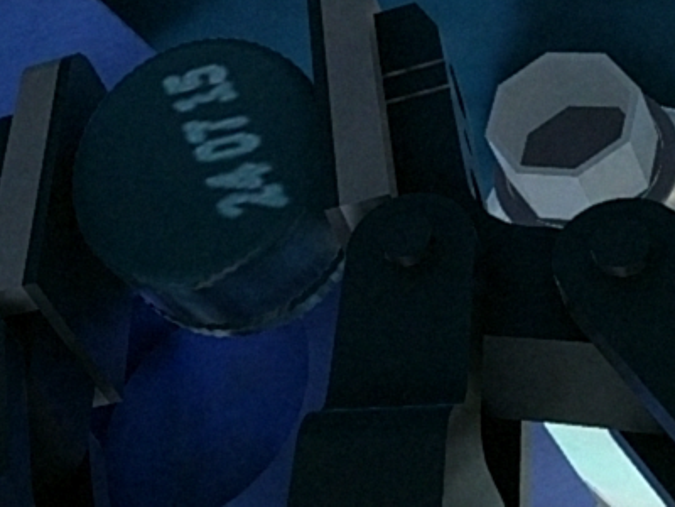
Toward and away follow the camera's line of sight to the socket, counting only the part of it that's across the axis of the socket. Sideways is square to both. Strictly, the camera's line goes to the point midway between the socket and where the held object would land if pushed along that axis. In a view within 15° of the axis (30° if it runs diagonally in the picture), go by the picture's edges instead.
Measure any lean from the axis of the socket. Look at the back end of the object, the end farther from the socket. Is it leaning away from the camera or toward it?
Toward it
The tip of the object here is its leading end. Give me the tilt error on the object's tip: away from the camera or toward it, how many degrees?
Away from the camera, 15°
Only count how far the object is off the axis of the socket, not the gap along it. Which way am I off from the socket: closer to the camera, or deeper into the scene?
Deeper into the scene.
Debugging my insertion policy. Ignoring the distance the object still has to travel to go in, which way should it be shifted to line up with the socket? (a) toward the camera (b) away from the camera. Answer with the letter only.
a
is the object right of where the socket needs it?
yes
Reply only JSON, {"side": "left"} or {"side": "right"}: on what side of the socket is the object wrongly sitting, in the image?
{"side": "right"}
